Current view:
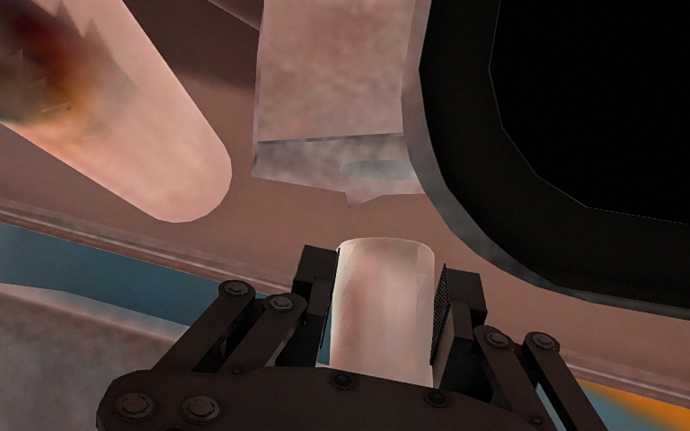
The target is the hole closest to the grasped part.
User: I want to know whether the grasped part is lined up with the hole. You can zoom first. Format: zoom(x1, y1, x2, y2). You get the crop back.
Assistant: zoom(210, 80, 550, 420)
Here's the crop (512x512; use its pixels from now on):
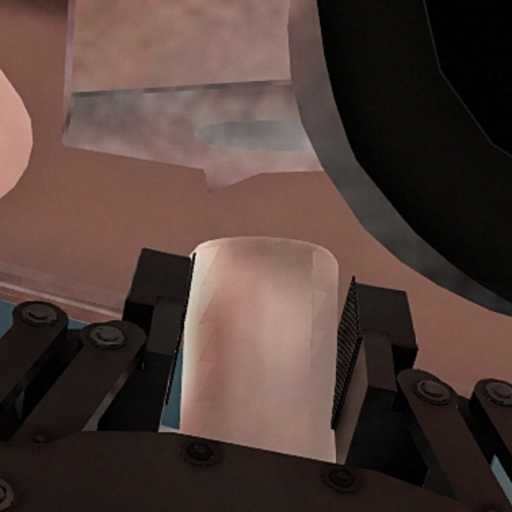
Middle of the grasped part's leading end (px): (263, 252)
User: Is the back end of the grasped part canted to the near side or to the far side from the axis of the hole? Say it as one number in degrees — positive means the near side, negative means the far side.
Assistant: 7
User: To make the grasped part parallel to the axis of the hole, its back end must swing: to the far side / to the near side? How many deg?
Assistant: Far side, 7°
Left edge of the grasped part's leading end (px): (188, 250)
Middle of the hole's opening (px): (270, 136)
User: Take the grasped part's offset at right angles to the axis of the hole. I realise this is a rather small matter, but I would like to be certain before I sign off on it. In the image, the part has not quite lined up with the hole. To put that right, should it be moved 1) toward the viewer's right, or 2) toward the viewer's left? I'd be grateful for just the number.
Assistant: 1
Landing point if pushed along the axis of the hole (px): (266, 136)
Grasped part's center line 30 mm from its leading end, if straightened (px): (258, 442)
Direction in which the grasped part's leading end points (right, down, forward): [0.05, -0.96, 0.26]
